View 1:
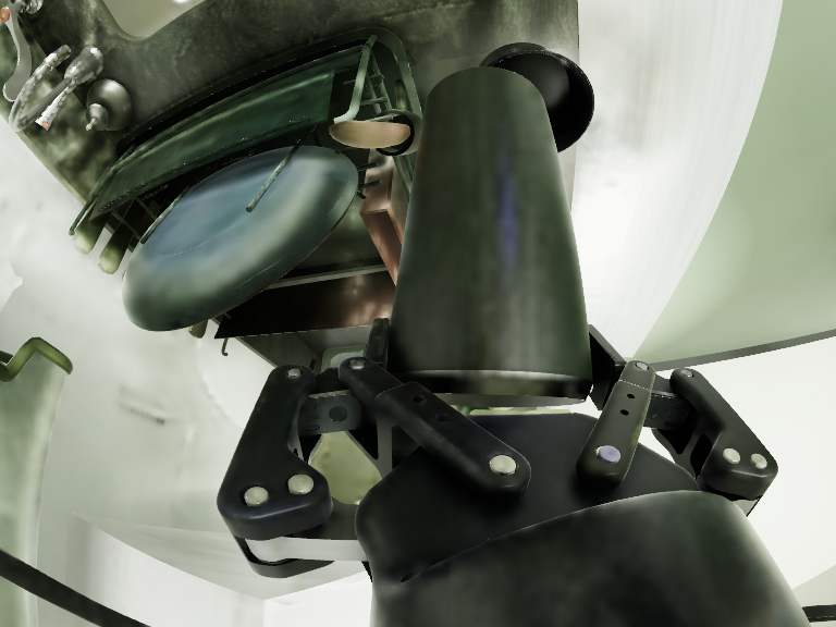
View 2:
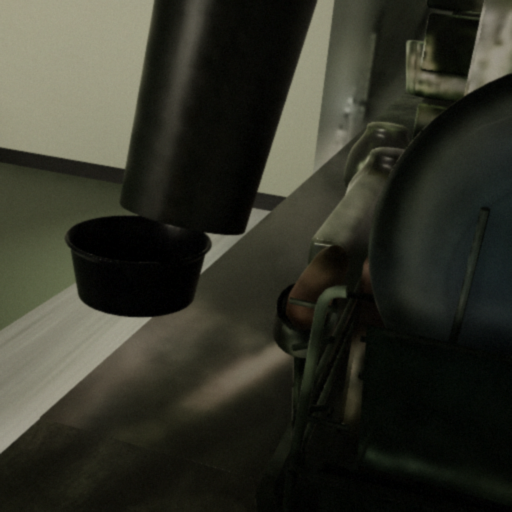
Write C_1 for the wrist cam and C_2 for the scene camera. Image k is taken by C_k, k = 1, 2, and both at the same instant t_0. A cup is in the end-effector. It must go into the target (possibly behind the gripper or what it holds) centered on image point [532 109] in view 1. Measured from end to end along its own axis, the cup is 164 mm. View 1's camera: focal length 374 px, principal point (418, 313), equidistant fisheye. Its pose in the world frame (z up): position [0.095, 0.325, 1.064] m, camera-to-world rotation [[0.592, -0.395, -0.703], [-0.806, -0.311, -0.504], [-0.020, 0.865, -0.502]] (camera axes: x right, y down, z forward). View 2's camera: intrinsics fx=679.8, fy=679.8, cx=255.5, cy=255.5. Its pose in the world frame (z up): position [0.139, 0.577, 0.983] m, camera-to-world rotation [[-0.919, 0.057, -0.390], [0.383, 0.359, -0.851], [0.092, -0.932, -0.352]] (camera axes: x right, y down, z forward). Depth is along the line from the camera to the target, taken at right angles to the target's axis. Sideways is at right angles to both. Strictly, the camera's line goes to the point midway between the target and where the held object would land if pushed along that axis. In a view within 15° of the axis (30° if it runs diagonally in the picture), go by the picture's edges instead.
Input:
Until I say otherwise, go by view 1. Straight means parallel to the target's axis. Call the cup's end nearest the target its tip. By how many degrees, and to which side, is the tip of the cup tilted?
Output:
8° to the right
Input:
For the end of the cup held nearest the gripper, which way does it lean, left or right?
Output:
left
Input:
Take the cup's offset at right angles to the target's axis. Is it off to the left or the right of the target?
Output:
left
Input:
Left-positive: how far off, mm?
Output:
29 mm
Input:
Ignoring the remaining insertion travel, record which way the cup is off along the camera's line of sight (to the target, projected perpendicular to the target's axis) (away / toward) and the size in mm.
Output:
Toward, 19 mm
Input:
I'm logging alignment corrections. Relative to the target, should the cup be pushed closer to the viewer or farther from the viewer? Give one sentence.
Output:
It should be pushed farther from the viewer.
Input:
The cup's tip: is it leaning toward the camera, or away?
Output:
toward
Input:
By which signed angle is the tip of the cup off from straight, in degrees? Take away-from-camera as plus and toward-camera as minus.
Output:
-10°
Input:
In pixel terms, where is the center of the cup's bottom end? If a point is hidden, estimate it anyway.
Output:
(485, 114)
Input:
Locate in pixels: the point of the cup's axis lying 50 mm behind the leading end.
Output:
(488, 179)
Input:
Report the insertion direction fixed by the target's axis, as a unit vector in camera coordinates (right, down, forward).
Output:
[0.02, -0.86, 0.50]
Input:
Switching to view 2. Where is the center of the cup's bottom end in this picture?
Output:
(182, 217)
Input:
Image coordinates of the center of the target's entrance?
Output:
(139, 237)
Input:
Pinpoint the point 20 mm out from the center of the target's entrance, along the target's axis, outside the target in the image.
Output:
(140, 205)
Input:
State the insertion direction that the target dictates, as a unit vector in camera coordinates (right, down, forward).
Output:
[-0.09, 0.93, 0.35]
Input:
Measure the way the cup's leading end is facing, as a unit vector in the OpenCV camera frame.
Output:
[-0.24, 0.95, 0.18]
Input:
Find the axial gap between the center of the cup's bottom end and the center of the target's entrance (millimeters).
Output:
22 mm
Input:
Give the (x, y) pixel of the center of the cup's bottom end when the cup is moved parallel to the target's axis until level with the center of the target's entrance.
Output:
(180, 254)
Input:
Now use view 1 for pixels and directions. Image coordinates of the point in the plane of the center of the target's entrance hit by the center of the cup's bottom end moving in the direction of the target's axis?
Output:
(481, 97)
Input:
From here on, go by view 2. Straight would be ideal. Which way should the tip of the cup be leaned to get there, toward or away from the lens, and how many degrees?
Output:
Away from the lens, 9°
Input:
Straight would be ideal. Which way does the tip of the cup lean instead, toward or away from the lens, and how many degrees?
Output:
Toward the lens, 9°
